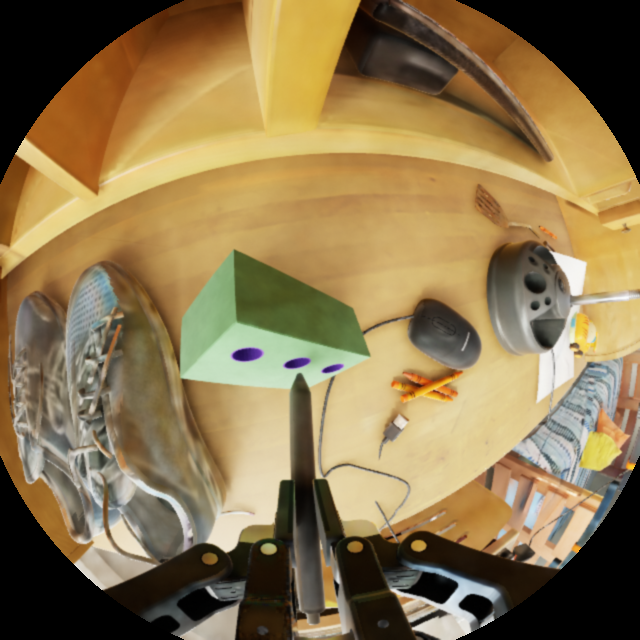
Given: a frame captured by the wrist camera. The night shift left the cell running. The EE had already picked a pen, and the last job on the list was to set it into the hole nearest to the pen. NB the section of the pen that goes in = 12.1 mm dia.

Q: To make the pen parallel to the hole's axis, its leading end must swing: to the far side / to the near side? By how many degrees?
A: 9 degrees to the near side

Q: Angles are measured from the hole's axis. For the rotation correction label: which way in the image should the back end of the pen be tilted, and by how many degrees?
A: Right, 10°

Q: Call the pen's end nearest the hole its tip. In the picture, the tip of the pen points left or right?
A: right

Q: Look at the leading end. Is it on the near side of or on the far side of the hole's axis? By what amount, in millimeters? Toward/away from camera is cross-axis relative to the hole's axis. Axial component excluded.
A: 0.3 mm to the near side
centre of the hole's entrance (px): [297, 363]
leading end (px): [299, 373]
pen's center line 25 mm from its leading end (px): [300, 415]
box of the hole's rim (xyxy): [284, 358, 309, 368]
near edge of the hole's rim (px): [295, 358]
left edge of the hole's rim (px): [284, 366]
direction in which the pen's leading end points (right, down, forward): [-0.06, -0.77, 0.63]
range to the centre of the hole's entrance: 14.1 cm

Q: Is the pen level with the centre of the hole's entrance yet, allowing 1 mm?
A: no
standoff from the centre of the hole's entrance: 6.5 mm
